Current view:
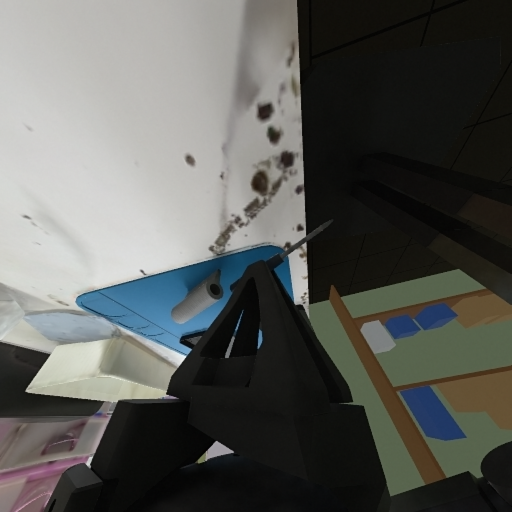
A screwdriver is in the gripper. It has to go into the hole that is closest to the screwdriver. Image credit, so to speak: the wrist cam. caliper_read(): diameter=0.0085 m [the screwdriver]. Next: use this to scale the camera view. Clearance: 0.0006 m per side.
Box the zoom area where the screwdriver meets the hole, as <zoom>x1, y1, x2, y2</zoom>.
<zoom>170, 250, 270, 350</zoom>
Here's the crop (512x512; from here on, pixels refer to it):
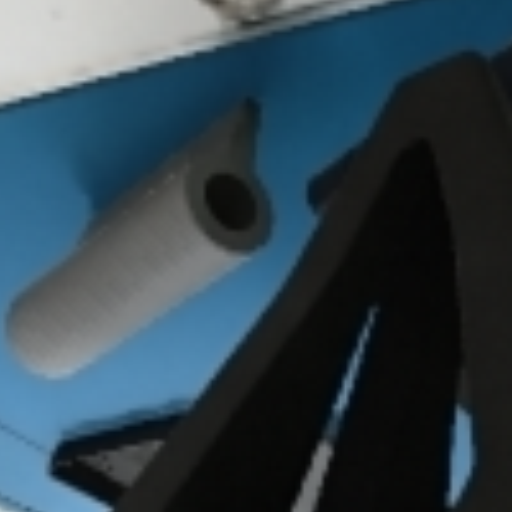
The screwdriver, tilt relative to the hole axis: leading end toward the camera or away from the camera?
toward
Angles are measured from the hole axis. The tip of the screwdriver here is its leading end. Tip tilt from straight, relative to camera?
5° toward the camera.
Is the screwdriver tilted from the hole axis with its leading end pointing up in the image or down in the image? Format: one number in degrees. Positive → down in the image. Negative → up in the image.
0
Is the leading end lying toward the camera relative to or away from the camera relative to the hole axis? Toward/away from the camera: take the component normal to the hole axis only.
away
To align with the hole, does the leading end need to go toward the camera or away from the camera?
toward
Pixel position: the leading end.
(321, 202)
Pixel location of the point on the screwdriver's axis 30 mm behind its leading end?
(475, 99)
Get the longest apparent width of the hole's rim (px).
65 px
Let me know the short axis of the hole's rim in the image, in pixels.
45 px
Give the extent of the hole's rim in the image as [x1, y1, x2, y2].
[204, 171, 257, 231]
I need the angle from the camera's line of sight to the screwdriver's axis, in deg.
58°
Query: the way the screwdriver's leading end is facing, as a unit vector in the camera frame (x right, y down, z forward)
[-0.77, 0.55, 0.31]
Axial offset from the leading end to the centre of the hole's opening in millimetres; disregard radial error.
8.3 mm
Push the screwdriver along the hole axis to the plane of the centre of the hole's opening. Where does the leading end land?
(285, 227)
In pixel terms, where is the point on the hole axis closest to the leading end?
(268, 175)
